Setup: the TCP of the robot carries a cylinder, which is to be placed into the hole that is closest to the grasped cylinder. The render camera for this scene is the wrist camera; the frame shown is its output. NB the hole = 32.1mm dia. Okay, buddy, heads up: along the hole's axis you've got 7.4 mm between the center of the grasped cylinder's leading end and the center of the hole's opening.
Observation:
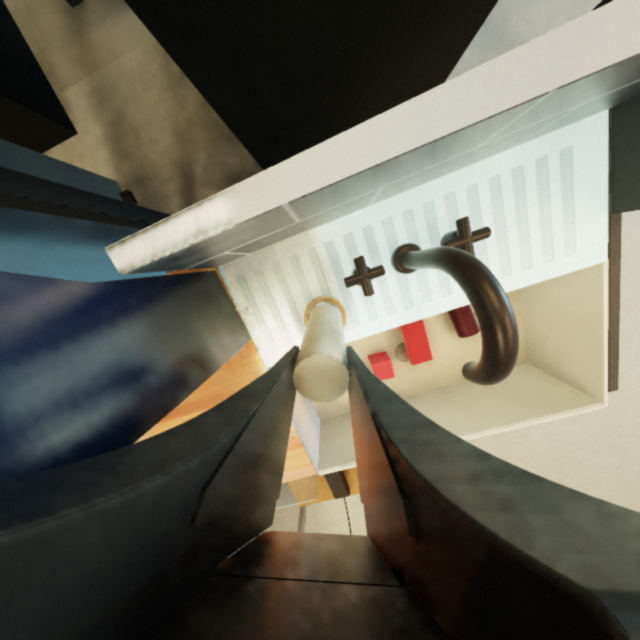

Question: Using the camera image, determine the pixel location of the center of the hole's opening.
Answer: (325, 319)

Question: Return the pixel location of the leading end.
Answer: (325, 319)

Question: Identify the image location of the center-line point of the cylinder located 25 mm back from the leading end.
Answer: (324, 330)

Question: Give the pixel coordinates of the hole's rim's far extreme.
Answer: (324, 335)

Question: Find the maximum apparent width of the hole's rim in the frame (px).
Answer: 34

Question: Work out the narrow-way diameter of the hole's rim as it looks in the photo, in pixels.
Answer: 33

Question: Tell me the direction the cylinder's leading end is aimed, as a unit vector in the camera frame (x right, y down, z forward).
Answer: [0.05, -0.35, 0.94]

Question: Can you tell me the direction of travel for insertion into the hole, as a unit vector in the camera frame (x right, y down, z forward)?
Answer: [0.04, -0.28, 0.96]

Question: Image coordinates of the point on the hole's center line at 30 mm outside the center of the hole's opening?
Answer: (324, 329)

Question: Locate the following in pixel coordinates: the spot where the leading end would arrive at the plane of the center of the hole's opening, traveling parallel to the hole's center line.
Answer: (325, 317)

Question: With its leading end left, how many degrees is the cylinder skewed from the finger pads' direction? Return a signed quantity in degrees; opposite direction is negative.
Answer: 0

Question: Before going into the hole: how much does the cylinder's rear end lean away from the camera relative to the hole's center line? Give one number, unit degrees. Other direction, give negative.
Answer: 4

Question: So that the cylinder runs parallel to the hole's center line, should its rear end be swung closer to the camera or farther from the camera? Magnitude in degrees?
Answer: 4° closer

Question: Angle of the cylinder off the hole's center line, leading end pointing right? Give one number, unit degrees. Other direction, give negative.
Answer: 0

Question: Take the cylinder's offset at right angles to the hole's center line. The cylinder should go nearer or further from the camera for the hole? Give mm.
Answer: Further, 1.8 mm.
